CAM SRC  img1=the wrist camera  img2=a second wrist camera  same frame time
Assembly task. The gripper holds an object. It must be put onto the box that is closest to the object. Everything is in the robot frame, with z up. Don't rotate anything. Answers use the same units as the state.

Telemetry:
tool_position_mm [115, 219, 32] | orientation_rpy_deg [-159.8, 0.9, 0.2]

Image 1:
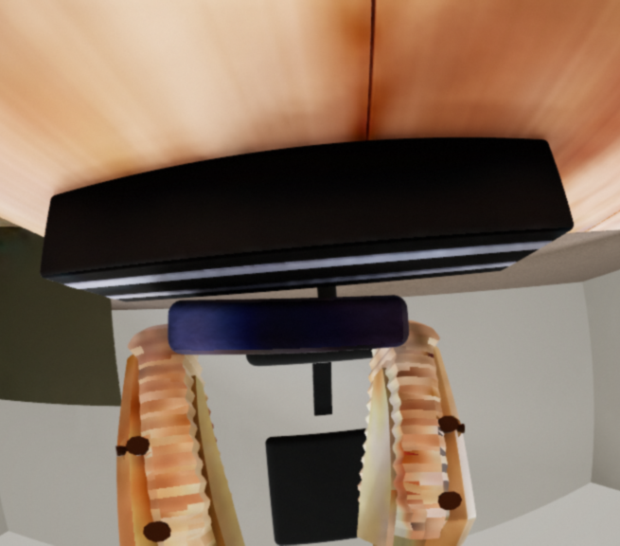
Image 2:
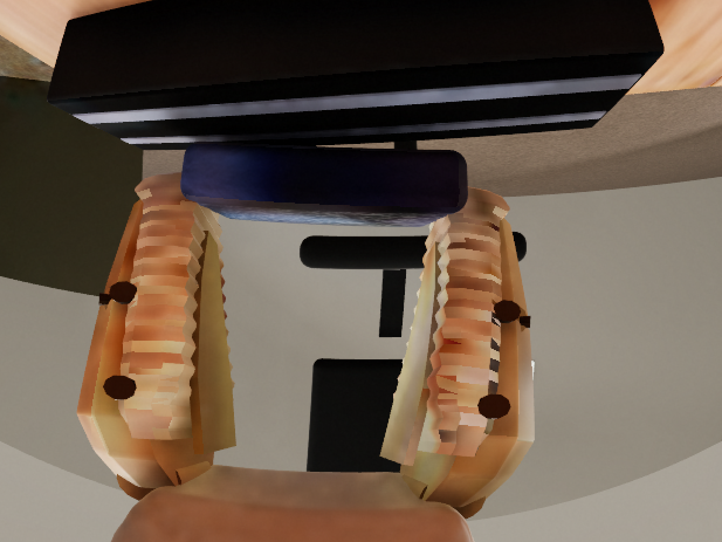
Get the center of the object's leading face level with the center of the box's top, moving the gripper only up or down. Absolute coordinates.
[115, 219, 26]
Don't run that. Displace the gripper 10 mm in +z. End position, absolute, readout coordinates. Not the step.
[115, 219, 42]
